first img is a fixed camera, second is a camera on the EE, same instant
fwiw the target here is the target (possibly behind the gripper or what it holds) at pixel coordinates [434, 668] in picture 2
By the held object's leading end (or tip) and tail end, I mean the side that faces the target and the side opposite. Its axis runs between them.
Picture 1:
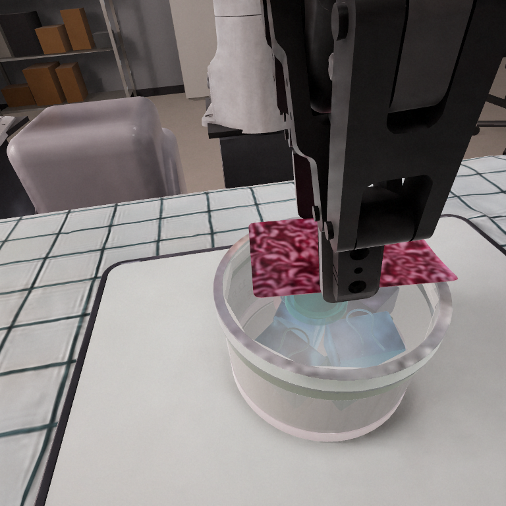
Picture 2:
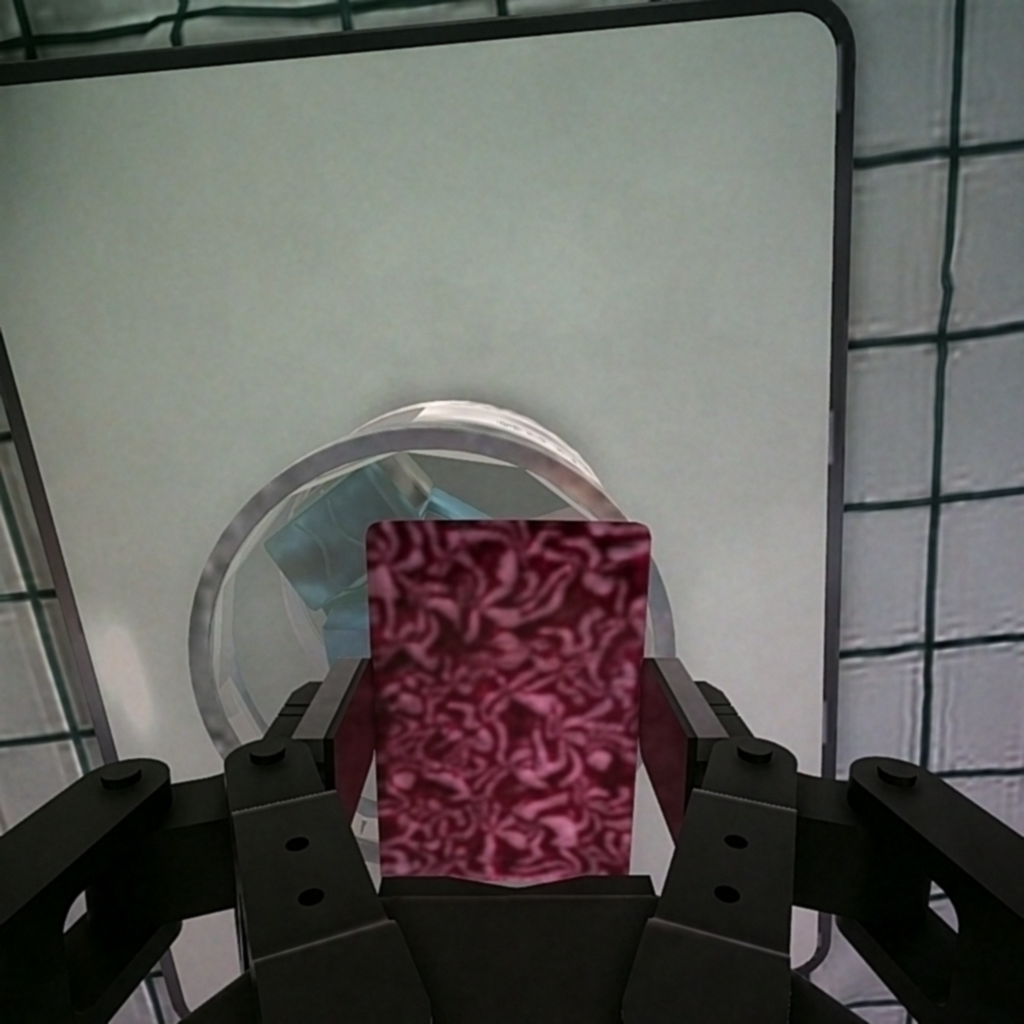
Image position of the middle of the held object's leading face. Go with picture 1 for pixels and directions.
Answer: (340, 253)
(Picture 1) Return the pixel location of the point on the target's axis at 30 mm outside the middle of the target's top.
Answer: (331, 221)
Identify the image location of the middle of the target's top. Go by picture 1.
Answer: (325, 276)
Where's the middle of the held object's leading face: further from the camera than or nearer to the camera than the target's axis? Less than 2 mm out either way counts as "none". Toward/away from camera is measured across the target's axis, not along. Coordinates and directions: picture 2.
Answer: further
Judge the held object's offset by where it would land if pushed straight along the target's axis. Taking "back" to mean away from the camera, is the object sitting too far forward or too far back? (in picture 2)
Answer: too far back
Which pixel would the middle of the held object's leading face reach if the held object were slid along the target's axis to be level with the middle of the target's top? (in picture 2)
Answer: (504, 710)
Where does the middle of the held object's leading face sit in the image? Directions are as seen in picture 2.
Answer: (504, 713)
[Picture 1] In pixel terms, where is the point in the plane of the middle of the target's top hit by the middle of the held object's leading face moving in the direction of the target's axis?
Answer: (339, 254)
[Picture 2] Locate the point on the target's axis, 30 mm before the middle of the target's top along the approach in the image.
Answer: (421, 749)
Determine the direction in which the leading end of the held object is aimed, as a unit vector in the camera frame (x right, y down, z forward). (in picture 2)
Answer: [-0.02, -0.28, 0.96]
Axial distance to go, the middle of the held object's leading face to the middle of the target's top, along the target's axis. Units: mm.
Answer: 0.9 mm
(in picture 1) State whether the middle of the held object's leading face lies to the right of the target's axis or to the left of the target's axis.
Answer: right
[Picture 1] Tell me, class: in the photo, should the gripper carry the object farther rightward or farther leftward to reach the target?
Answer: It should carry it farther leftward.
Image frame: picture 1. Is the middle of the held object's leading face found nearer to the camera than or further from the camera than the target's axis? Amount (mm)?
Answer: 17.1 mm further
